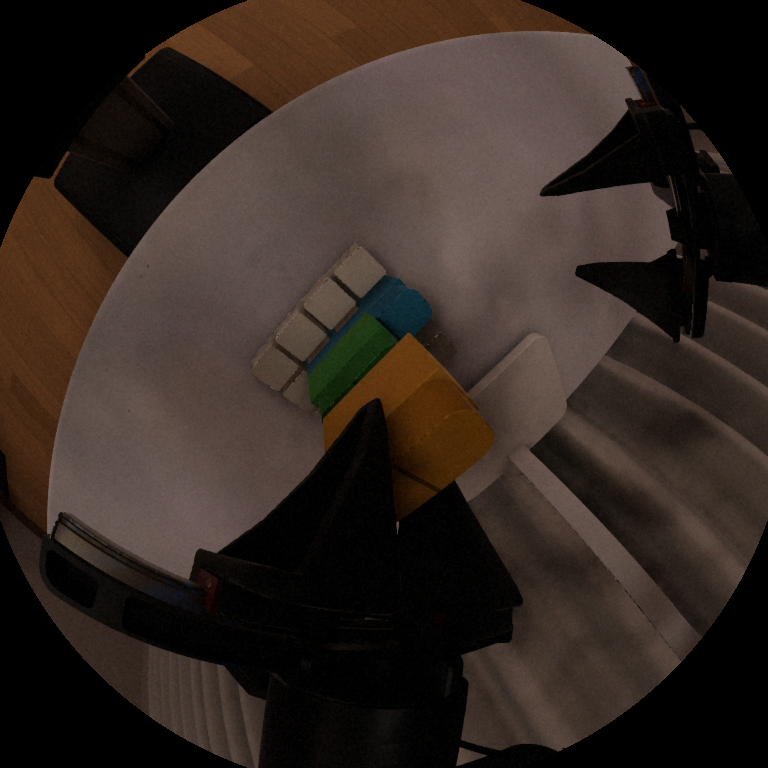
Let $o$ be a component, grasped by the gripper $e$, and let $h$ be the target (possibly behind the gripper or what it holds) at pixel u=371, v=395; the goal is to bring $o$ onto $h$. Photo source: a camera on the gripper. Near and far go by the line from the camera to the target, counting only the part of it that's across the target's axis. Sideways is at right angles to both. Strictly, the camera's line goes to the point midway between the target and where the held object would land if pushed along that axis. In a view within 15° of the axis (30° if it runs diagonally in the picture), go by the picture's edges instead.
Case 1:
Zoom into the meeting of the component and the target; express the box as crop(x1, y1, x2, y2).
crop(250, 260, 530, 540)
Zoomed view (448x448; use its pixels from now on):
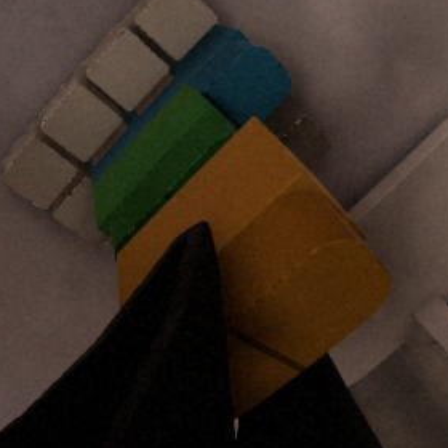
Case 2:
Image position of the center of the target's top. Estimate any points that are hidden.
x=194, y=217
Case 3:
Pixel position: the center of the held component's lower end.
x=214, y=214
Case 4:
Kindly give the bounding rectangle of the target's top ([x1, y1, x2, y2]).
[115, 136, 273, 289]
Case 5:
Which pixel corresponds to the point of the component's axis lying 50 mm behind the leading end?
x=259, y=327
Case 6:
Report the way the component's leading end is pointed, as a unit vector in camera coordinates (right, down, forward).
[-0.20, -0.48, 0.85]
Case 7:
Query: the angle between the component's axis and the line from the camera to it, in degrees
33.3 degrees
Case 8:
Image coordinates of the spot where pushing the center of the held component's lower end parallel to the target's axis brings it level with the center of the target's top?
x=208, y=205
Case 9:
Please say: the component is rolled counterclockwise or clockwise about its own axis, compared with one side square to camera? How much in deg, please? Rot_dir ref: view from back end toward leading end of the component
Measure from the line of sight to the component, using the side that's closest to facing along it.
counterclockwise, 26.2 degrees
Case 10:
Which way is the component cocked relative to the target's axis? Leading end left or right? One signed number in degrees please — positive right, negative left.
5.7
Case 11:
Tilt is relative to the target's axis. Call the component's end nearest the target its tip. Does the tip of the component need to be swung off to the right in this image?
No.
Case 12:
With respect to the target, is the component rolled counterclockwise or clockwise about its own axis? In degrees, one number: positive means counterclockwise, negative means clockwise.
1.4
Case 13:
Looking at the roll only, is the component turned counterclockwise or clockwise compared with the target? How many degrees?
counterclockwise, 1.4 degrees
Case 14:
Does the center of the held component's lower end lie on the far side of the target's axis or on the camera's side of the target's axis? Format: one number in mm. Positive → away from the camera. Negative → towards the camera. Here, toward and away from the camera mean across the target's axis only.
-1.3
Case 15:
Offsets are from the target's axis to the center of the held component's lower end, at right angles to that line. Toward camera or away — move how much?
1.3 mm away from the camera.
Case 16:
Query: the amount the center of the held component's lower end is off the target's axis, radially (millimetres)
6.0 mm
